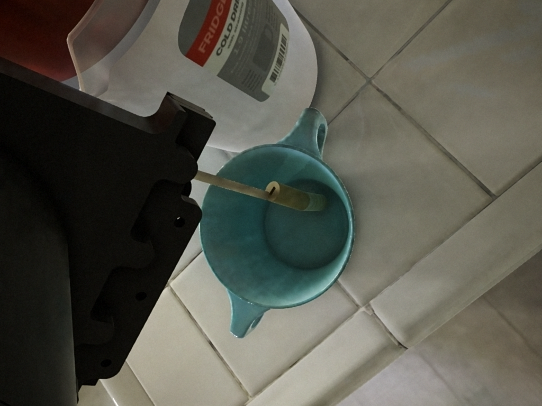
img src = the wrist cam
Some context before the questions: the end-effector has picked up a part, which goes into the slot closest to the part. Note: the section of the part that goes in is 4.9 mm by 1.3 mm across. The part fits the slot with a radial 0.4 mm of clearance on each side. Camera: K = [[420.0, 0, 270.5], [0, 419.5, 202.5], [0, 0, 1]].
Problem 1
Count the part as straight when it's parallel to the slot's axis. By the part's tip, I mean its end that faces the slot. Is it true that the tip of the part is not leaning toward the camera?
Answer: Yes
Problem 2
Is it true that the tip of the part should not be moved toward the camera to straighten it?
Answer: No
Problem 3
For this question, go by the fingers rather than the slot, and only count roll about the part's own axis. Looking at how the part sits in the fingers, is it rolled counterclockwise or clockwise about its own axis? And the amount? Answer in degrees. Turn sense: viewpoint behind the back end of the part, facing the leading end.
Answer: Hard to tell from this view: somewhere between 15.0° clockwise and 25.0° counterclockwise. I'd look again from closer, or from another side.
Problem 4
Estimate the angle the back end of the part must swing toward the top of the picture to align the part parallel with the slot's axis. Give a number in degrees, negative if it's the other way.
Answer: 0.7
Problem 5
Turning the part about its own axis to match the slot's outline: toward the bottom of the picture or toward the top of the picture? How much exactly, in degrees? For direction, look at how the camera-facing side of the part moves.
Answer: Can't tell exactly from this view: probably between 4.0° up and 36.0° down. I'd look again from closer, or from another side.
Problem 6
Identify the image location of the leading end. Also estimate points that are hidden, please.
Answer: x=267, y=195
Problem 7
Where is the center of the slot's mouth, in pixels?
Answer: x=272, y=191
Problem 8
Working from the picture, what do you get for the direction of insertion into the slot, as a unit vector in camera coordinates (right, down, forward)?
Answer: [0.69, 0.21, 0.69]
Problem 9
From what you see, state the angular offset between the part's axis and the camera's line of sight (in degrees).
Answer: 44.8°
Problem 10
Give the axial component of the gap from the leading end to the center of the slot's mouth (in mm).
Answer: 0.1 mm
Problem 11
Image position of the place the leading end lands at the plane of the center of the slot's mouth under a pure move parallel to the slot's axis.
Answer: x=267, y=195
